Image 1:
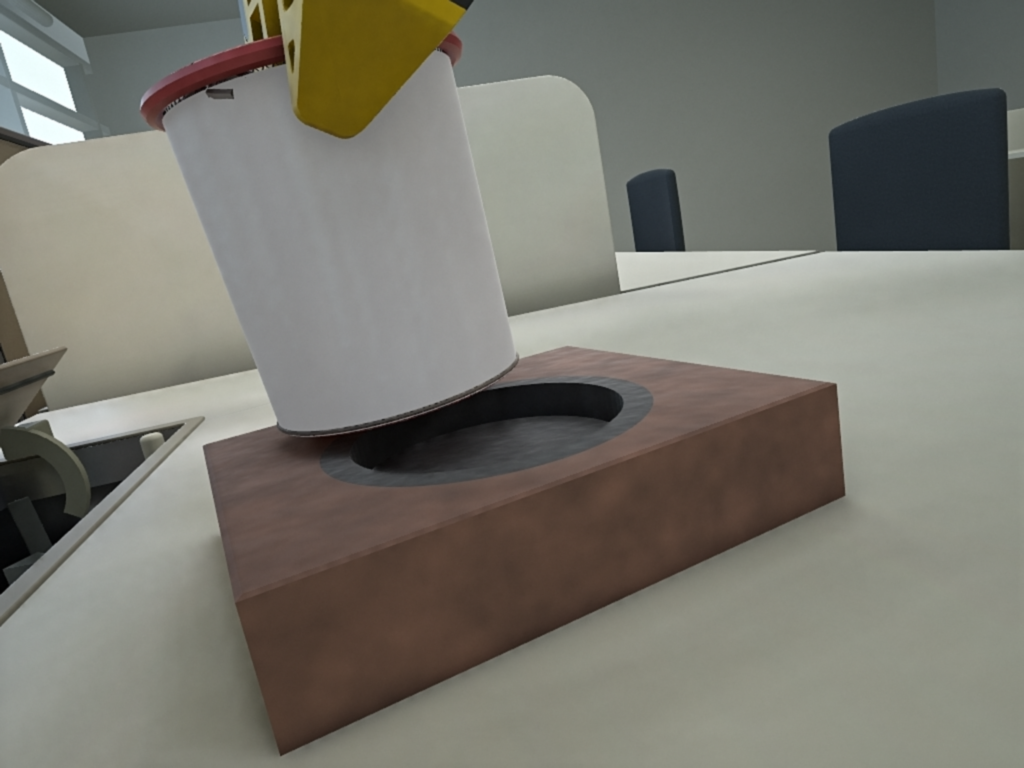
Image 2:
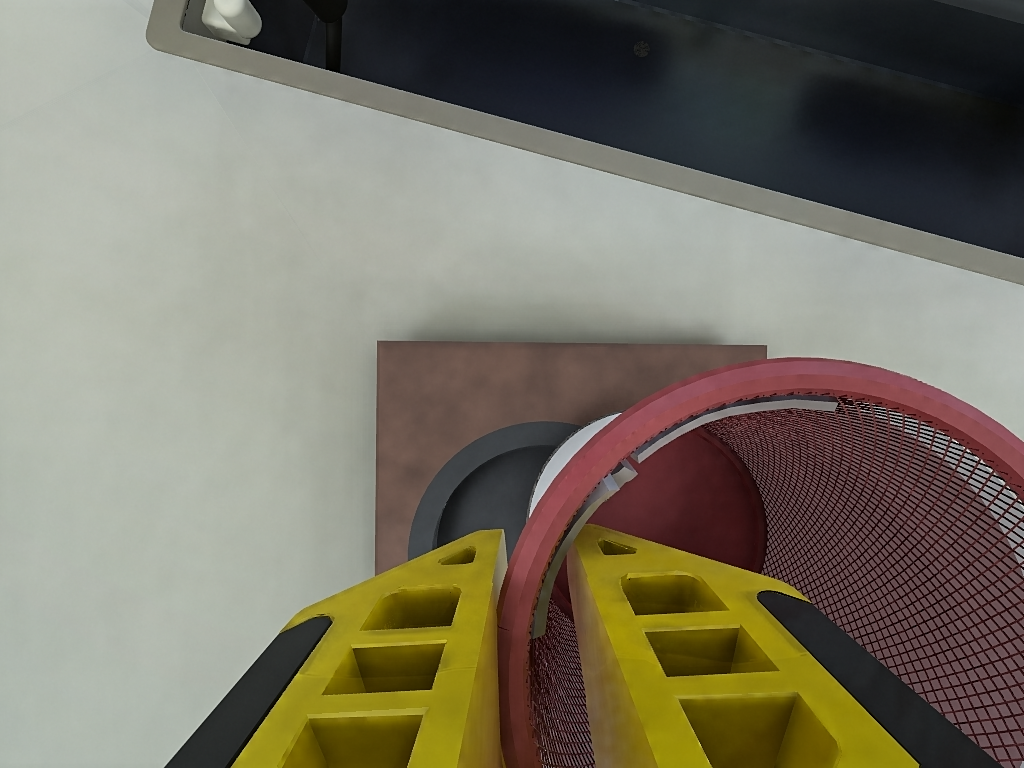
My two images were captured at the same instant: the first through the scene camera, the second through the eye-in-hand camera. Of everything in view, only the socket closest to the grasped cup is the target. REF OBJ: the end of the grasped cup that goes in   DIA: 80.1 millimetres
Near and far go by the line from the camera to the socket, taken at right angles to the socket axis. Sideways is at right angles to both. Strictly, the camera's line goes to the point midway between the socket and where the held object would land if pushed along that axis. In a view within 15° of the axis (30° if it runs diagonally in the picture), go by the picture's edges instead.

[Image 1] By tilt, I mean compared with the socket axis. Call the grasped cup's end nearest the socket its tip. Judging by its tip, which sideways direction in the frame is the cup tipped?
Right

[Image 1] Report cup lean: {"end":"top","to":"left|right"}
{"end":"top","to":"left"}

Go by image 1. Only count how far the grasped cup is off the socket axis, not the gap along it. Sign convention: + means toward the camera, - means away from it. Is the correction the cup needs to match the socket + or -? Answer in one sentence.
The correction is +.

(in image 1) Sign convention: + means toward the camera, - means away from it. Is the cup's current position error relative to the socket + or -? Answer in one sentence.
The error is -.

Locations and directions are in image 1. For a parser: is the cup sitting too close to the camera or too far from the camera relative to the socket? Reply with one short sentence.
It is too far from the camera.

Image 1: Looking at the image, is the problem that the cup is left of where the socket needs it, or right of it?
It's left of it.

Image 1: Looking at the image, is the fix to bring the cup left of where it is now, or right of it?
The fix is to bring it right.

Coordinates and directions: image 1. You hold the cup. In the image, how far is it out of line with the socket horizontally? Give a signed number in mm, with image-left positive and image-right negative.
+23.7 mm
